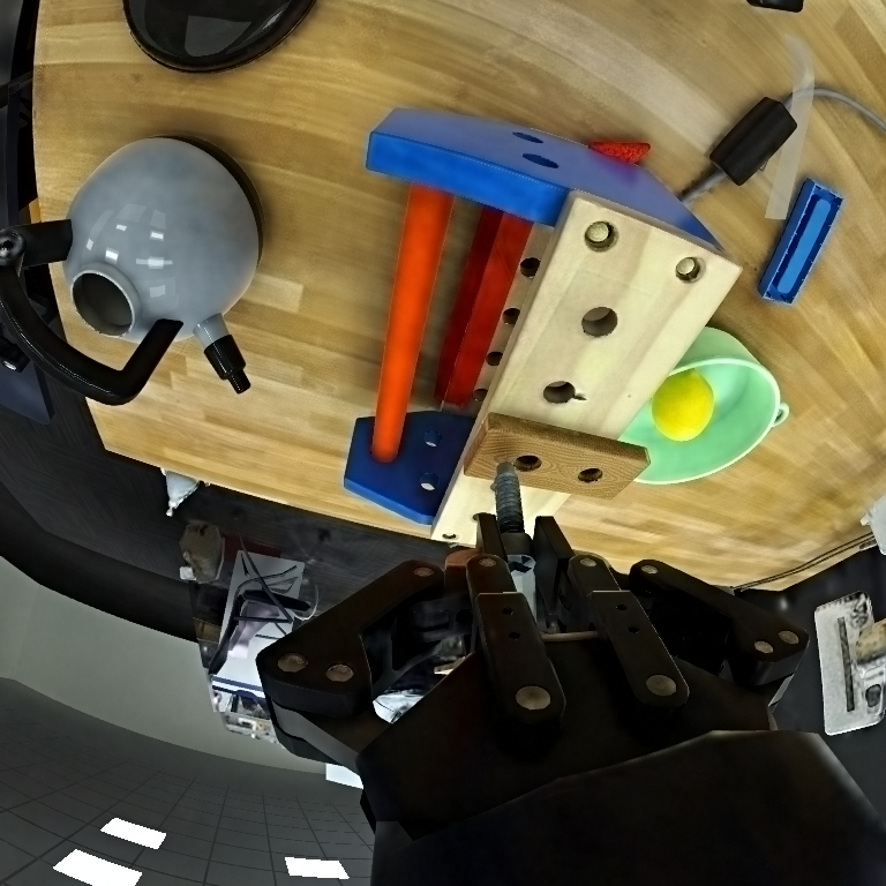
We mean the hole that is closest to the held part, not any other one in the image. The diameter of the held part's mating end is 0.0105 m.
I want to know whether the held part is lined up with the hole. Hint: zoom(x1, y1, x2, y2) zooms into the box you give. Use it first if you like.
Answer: zoom(440, 420, 570, 550)
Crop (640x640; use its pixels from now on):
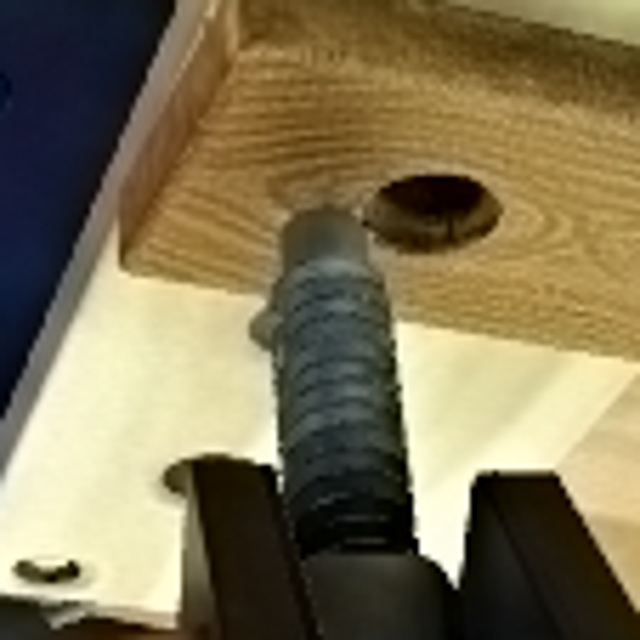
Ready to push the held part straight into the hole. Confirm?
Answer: No. Tilt the held part's back end 2.6° left and 9.6° away from the camera, pivoting on its leading end. Move the held part 10.5 mm right and 7.5 mm away from the camera. Then guide it straight in.
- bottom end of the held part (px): (322, 234)
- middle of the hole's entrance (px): (430, 215)
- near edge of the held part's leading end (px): (319, 203)
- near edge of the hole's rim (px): (429, 176)
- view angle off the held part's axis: 47.0°
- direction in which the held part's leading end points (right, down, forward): [0.03, -0.69, 0.73]
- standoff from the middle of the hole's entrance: 6.3 mm
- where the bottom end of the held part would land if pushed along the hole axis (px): (319, 179)
